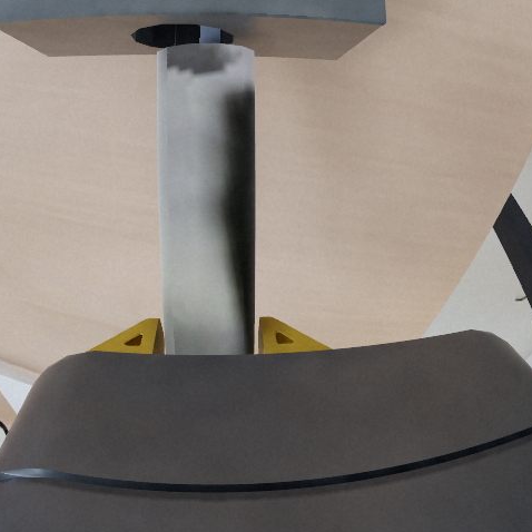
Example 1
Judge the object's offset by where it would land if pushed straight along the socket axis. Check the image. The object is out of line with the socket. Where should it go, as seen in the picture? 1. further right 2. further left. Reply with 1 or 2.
2
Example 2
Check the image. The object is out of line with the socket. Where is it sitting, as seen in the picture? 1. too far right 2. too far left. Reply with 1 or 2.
1
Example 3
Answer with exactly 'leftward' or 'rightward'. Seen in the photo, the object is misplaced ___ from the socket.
rightward
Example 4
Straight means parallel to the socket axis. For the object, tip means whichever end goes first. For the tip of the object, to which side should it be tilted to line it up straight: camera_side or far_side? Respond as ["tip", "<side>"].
["tip", "far_side"]
